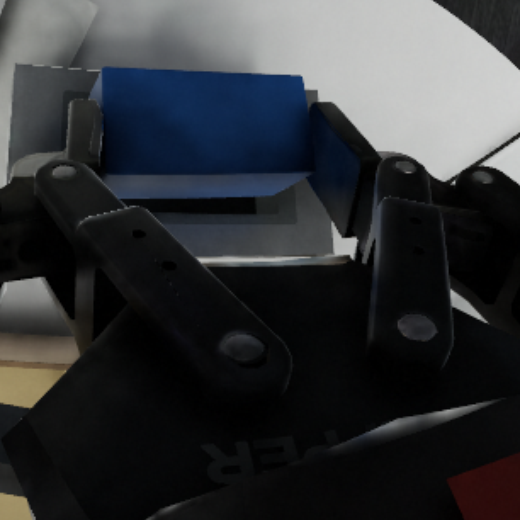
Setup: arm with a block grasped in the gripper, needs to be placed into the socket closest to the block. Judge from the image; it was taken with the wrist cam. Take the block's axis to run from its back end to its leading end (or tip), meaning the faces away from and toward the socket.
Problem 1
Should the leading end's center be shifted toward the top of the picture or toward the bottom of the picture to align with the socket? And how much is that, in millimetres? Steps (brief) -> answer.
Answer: Leading end at (181, 152), socket at (183, 160)
Gap along the axis ≈ 2.8 mm
Pushed straight in, it lands at (178, 155)
Its miss has a component of 5.0 px toward the top of the picture
Scale that way ≈ 3.13 px/mm
Offset = 5.0 / 3.13 = 1.6 mm
So: Down, 1.6 mm

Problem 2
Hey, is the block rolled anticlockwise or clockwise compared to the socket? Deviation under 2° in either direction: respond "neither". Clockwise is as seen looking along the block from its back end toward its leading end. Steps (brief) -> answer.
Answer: Across its leading end, its midline runs from (177, 108) to (184, 198)
Matched to the socket, that would run from (179, 108) to (182, 198)
So it's rolled about 3° anticlockwise
So: Anticlockwise

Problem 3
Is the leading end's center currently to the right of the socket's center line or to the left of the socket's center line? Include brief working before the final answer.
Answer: Leading end at (181, 152), socket at (183, 160)
Gap along the axis ≈ 2.8 mm
Pushed straight in, it lands at (178, 155)
Its miss has a component of 5.1 px to the left
Scale that way ≈ 3.09 px/mm
Offset = 5.1 / 3.09 = 1.7 mm
So: Left
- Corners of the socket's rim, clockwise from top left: (82, 101), (271, 116), (279, 214), (79, 208)
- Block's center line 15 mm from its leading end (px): (197, 137)
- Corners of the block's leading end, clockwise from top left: (83, 105), (262, 110), (273, 196), (86, 199)
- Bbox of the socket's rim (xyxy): [79, 101, 279, 214]
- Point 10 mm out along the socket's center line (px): (194, 151)
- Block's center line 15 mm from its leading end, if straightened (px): (197, 137)
